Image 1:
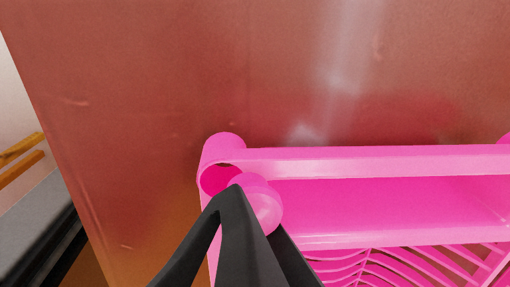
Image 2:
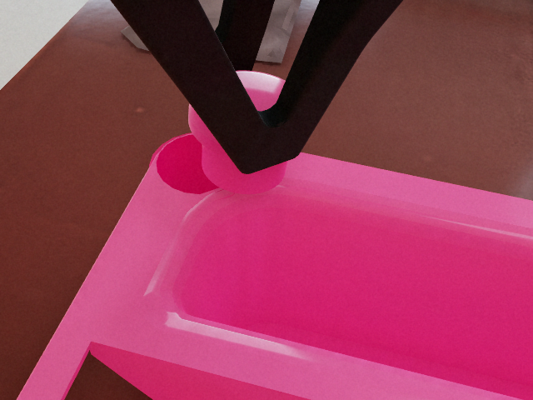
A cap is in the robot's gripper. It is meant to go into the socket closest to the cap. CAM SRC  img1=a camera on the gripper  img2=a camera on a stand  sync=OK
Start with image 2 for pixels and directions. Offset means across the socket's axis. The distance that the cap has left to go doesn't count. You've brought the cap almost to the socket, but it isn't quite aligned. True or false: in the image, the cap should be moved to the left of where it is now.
True

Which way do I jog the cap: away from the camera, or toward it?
away

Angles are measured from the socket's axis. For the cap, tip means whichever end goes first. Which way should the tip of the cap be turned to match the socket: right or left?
Right

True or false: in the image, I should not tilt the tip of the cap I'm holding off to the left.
True

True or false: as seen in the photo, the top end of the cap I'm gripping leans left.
False

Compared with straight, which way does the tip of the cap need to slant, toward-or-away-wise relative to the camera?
Away from the camera
